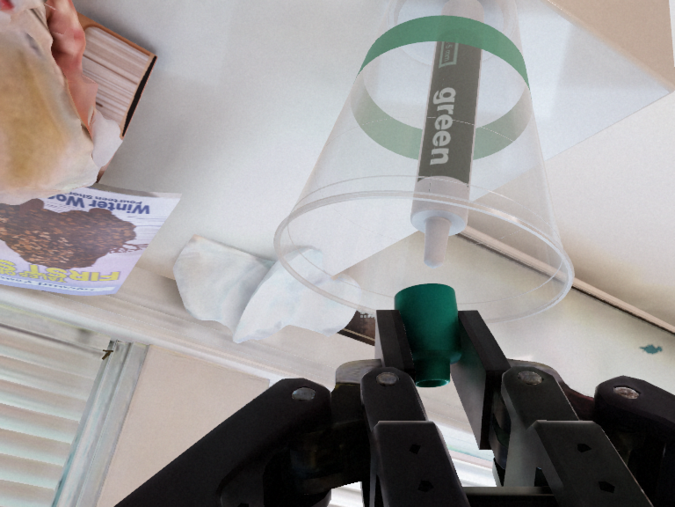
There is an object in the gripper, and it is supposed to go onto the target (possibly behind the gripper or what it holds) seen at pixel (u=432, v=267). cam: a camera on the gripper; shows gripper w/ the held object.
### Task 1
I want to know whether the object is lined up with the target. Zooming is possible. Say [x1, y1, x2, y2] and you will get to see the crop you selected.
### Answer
[340, 230, 490, 380]
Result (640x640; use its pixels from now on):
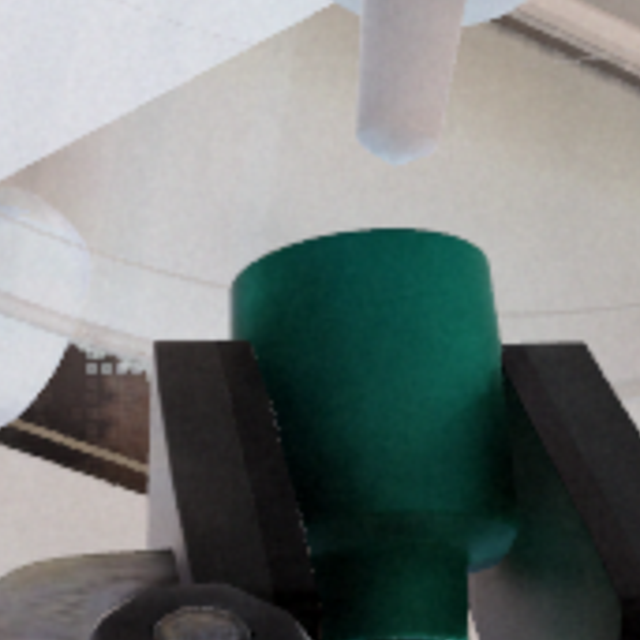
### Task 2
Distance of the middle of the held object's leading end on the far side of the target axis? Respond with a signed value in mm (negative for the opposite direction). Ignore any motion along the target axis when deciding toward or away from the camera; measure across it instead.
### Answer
0.3
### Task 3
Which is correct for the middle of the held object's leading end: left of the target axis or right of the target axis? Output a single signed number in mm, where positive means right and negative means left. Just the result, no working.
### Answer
-1.6
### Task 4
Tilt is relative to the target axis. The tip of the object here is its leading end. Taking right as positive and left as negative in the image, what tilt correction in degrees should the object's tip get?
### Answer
10.9°
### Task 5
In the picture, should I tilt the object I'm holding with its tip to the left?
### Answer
No
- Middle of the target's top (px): (394, 158)
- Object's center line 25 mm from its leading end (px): (385, 621)
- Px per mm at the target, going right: 14.1
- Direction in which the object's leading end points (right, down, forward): [-0.01, -0.89, 0.45]
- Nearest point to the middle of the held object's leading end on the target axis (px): (380, 273)
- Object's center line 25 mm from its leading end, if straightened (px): (313, 618)
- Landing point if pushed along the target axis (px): (371, 157)
